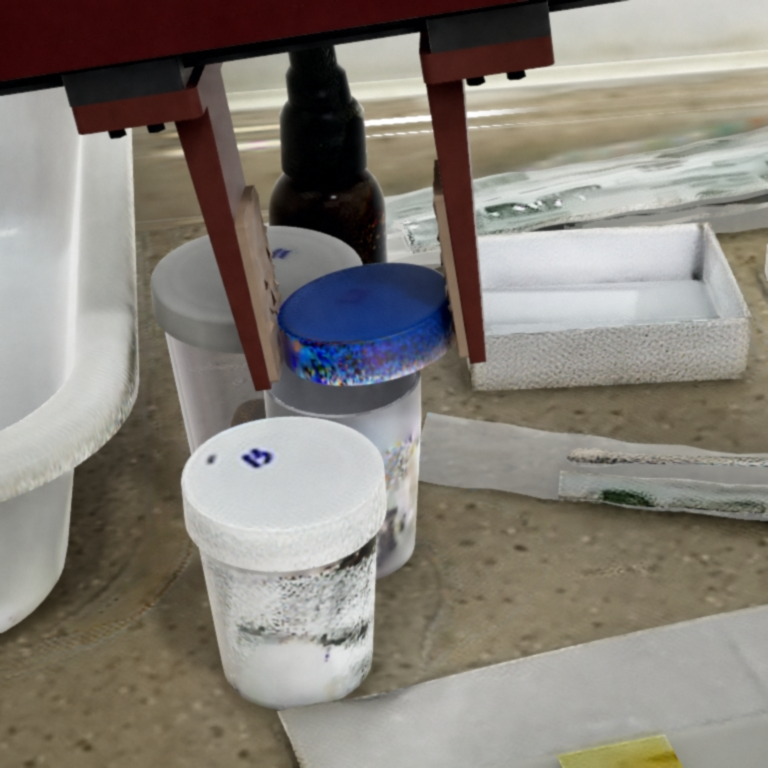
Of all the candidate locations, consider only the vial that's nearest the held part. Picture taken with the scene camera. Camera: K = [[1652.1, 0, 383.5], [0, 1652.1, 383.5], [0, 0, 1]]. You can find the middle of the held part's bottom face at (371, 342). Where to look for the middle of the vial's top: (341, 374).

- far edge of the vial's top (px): (340, 335)
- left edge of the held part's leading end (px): (284, 356)
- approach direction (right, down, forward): [0.03, 0.86, 0.52]
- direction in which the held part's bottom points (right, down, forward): [0.16, 0.86, 0.47]
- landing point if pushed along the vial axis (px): (373, 380)
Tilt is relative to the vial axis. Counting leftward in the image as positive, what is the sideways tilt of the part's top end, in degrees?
7.4°
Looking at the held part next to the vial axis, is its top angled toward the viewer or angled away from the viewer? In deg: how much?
2.6 degrees away
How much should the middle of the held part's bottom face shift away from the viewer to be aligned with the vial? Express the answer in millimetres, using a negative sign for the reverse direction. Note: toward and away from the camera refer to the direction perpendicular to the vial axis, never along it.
3.4
